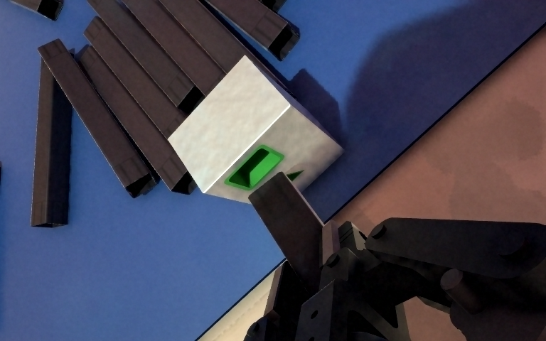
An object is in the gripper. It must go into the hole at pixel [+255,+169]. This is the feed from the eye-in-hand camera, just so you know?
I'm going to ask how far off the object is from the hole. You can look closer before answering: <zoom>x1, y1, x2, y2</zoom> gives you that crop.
<zoom>230, 130, 390, 290</zoom>
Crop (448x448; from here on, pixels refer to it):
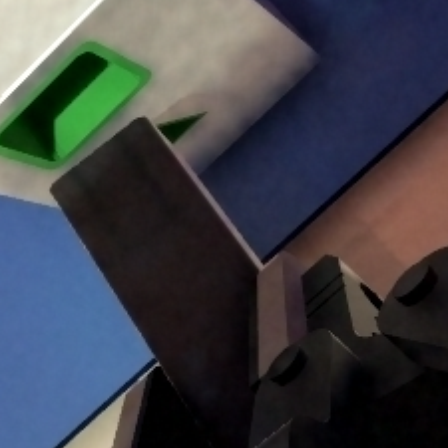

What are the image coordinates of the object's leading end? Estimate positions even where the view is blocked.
[116, 171]

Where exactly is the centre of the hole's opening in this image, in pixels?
[70, 109]

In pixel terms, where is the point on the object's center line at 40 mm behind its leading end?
[241, 351]

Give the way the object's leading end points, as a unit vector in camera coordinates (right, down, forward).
[-0.50, -0.69, 0.53]

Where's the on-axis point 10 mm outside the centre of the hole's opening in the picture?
[102, 151]

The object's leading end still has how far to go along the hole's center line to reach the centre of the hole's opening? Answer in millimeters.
8.8 mm

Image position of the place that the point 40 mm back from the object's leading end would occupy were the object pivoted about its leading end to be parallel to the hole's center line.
[253, 350]

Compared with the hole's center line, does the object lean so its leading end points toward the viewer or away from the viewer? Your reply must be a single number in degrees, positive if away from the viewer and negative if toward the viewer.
6

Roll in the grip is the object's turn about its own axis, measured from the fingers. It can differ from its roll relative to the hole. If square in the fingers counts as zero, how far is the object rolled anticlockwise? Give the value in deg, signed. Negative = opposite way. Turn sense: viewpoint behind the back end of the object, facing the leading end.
-14

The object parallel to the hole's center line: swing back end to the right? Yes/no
yes

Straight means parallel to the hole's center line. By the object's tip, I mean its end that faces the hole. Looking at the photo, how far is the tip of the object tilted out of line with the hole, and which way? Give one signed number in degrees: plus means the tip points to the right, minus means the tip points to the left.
2°

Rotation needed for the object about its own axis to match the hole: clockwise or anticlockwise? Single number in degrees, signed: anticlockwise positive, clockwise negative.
10

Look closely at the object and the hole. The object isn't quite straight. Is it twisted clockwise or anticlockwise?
clockwise

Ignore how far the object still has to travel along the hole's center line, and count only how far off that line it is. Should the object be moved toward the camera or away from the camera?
toward the camera

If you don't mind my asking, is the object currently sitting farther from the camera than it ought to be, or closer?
farther

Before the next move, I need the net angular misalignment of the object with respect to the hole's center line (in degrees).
6°
